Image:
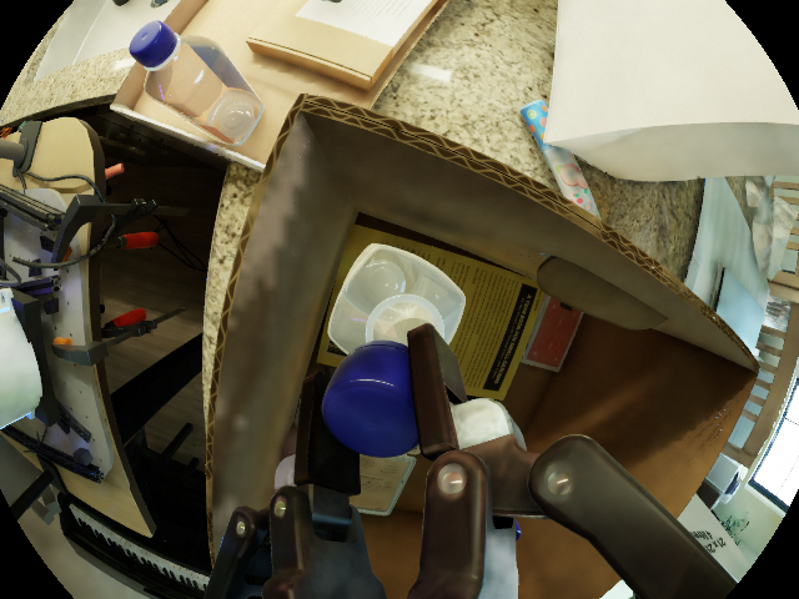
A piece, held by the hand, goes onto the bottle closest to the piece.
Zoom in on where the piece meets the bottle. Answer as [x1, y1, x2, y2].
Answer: [230, 270, 450, 490]
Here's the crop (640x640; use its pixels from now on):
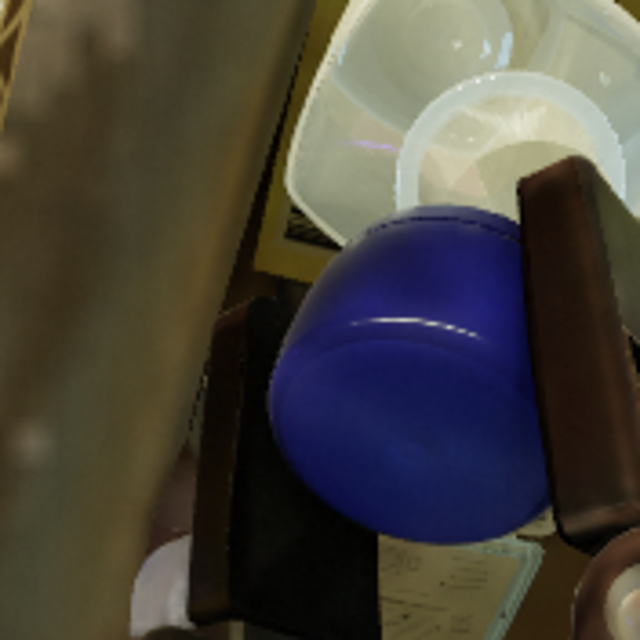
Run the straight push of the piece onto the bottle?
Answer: Not yet. Swing the piece's rear end 17 deg right and 4 deg towards the camera, pivoting on its leading end. Shift the piece 11 mm right and 3 mm towards the camera. Then push it straight on.
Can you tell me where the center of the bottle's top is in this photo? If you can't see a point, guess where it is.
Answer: (532, 231)
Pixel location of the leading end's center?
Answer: (457, 319)
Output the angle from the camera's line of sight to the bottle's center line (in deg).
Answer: 22 deg
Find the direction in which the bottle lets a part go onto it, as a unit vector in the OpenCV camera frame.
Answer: [-0.12, -0.19, 0.98]
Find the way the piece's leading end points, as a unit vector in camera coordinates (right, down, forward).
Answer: [0.15, -0.32, 0.93]
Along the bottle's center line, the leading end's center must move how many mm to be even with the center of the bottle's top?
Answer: 12 mm
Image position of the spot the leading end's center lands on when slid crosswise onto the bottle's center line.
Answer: (549, 268)
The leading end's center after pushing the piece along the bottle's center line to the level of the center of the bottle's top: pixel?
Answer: (450, 277)
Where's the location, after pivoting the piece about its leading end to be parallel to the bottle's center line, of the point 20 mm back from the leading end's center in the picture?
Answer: (475, 414)
